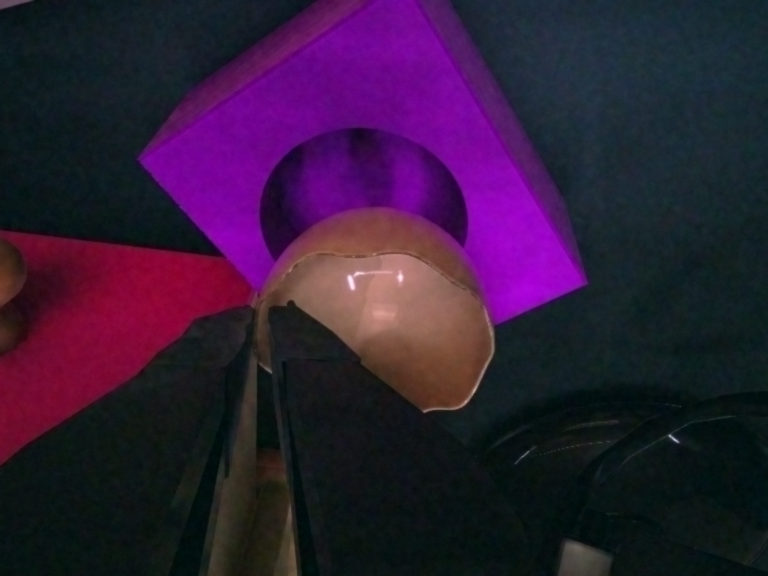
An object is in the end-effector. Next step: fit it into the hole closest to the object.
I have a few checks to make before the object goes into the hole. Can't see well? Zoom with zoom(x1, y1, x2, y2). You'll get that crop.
zoom(160, 60, 600, 500)
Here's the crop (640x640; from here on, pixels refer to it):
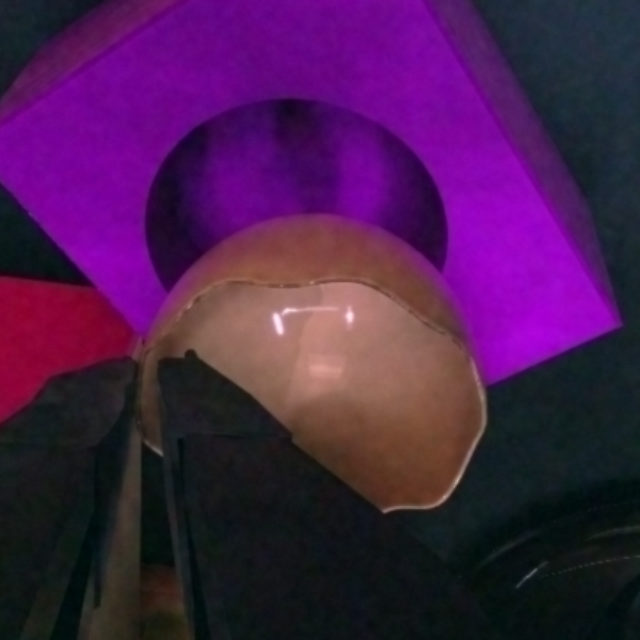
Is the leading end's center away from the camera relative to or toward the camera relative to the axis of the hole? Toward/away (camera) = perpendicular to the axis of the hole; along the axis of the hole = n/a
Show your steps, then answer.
Leading end at [325, 278], hole at [295, 241]
Gap along the axis ≈ 2.2 mm
Pushed straight in, it lands at [326, 270]
Its miss has a component of 24.7 px away from the camera
Scale that way ≈ 5.72 px/mm
Offset = 24.7 / 5.72 = 4.3 mm
Answer: Away
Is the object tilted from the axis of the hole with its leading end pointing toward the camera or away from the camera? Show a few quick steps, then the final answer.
If it were straight, the object would be seen about 33° from end-on
It's seen about 38° from end-on
Its rear end leans 38 - 33 = 5° away from the camera, so its leading end points toward the camera
Answer: Toward
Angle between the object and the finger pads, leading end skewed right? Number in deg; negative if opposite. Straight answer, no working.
10
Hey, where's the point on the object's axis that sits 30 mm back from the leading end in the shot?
[307, 421]
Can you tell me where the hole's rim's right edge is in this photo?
[445, 262]
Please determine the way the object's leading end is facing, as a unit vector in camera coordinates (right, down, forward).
[0.07, -0.64, 0.76]
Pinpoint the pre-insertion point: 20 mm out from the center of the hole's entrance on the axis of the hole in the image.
[282, 318]
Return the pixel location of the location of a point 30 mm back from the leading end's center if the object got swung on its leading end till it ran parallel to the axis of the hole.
[310, 408]
